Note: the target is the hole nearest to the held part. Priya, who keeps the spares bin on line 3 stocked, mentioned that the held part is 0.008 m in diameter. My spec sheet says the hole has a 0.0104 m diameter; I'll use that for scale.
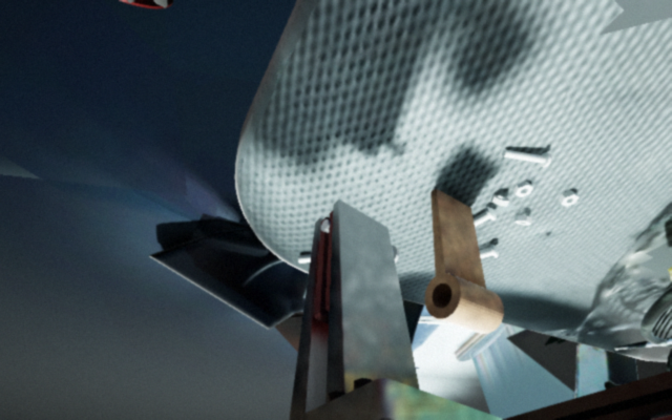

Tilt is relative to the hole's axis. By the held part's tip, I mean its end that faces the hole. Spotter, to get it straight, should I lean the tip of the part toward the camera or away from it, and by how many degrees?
Toward the camera, 2°

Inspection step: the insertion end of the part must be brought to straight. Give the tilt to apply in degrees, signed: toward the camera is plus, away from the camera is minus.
2°

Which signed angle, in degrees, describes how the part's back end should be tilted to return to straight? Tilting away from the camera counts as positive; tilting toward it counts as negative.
+2°

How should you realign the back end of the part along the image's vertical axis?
Tilt it down

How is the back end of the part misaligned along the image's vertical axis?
Tilted up

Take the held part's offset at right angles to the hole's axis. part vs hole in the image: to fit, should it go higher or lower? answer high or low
low

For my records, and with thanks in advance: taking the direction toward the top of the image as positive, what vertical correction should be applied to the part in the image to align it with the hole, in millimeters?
-7.7 mm

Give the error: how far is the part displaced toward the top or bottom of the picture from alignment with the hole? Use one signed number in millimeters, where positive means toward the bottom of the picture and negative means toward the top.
-7.7 mm

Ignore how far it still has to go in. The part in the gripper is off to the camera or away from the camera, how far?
Away from the camera, 9.3 mm.

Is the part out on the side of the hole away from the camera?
Yes
